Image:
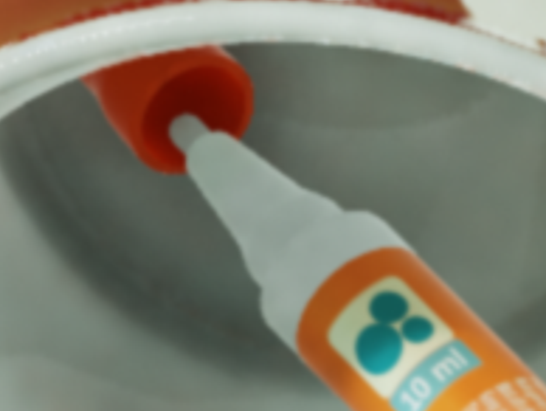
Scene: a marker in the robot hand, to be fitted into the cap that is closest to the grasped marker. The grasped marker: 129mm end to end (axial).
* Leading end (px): (180, 124)
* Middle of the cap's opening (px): (194, 116)
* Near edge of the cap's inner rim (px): (163, 84)
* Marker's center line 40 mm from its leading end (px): (422, 371)
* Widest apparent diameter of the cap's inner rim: 115 px
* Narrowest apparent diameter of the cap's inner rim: 85 px
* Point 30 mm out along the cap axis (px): (375, 301)
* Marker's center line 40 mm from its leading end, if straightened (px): (426, 377)
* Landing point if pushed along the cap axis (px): (170, 115)
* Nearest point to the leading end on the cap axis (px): (204, 126)
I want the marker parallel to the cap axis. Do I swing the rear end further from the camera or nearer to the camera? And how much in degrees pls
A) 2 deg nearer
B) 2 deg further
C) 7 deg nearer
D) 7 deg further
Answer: B
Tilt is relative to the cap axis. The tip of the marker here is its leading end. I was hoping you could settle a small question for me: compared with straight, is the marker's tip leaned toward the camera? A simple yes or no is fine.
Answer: No
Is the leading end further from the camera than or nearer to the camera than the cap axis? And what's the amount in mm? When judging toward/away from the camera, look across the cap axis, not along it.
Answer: Nearer, 3 mm
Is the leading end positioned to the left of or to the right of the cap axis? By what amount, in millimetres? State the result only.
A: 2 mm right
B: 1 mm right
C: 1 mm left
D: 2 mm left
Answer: D
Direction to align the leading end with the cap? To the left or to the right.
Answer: Right
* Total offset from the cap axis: 3 mm
